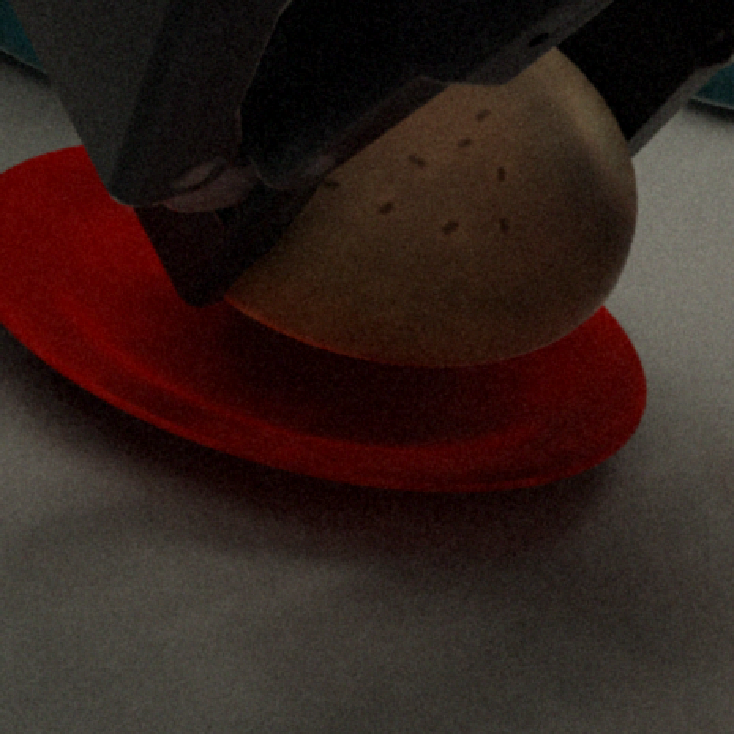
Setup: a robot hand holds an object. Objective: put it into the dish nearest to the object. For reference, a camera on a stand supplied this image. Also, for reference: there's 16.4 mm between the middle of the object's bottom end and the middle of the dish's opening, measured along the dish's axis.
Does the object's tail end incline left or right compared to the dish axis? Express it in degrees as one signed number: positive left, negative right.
1
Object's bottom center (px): [387, 203]
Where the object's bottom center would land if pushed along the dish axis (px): [359, 304]
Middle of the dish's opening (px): [333, 295]

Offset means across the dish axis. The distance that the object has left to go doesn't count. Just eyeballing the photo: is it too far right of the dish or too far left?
It's too far right.

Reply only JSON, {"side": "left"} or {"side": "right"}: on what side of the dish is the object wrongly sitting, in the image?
{"side": "right"}
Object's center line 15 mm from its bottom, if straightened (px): [415, 106]

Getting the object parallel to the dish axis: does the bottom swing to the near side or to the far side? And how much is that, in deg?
Near side, 18°

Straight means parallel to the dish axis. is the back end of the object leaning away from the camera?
no
